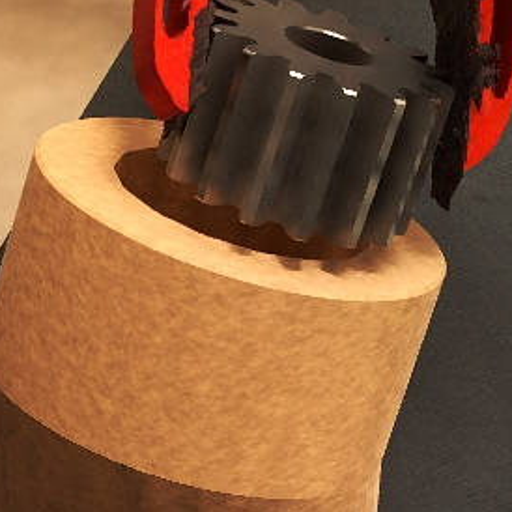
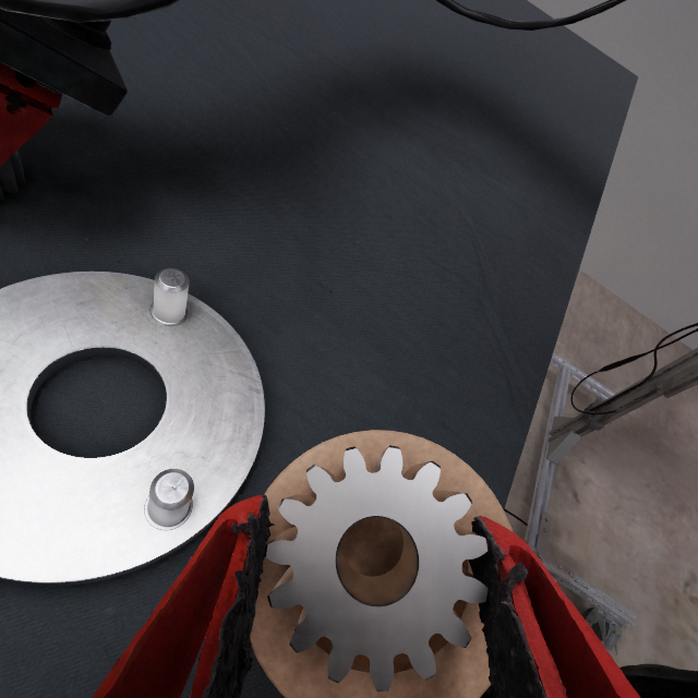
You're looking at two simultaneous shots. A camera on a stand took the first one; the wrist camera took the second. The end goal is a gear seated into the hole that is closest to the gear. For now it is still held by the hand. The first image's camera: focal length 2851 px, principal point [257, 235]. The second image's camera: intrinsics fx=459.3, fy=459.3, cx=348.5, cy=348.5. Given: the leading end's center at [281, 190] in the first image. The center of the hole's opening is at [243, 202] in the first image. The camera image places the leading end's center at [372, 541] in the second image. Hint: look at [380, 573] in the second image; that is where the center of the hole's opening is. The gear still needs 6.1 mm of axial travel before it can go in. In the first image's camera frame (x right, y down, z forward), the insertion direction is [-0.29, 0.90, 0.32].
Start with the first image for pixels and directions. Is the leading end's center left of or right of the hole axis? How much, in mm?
5.4 mm right
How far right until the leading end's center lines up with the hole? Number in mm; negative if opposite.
-5.4
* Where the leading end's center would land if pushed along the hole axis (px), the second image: [371, 538]
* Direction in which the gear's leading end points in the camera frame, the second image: [0.01, 0.27, 0.96]
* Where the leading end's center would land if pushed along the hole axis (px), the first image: [270, 224]
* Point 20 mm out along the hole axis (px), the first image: [278, 90]
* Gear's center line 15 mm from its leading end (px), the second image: [374, 551]
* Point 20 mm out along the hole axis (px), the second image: [386, 595]
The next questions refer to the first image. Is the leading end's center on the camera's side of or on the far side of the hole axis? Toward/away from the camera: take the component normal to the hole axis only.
Camera's side
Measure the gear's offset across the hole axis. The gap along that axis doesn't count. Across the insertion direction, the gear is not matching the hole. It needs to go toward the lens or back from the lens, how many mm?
Back from the lens, 6.7 mm.
